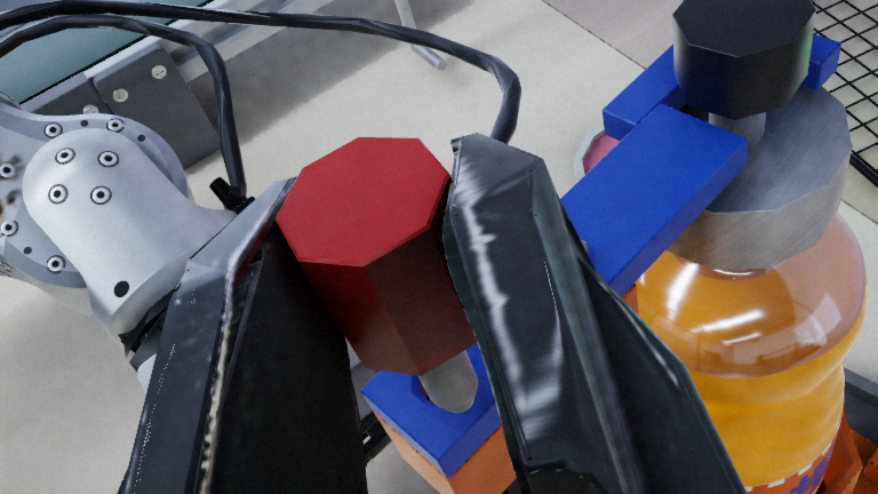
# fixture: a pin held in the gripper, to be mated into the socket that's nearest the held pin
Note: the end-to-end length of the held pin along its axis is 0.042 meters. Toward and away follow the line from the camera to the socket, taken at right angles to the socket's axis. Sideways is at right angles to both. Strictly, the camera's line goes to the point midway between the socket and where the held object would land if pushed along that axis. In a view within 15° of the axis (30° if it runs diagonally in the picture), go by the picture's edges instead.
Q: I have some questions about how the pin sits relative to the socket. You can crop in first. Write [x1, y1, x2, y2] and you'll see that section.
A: [280, 204, 570, 494]
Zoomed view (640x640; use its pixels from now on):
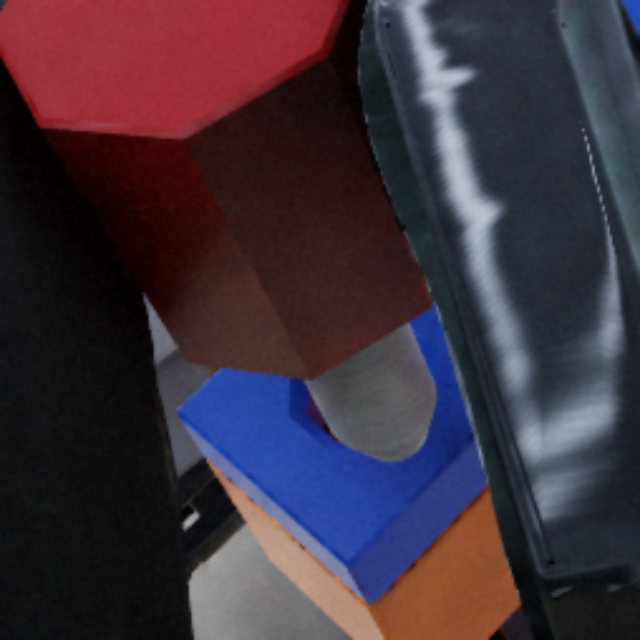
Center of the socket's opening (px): (362, 381)
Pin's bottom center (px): (396, 433)
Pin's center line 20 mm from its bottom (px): (309, 254)
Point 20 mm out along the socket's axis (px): (283, 212)
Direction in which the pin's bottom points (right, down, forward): [0.26, 0.63, 0.73]
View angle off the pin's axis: 32.1°
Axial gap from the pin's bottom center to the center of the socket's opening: 5.2 mm
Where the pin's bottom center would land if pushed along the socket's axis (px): (413, 471)
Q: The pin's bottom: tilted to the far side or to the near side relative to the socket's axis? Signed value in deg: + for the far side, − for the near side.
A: -1.0
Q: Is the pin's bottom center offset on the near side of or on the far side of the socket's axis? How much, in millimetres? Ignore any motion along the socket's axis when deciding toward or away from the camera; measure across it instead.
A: 8.0 mm to the near side
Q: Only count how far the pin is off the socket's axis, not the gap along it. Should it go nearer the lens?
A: No
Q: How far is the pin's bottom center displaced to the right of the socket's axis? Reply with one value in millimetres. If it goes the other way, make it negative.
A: 0.6
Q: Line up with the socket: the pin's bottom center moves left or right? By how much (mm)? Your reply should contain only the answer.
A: 0.6 mm left
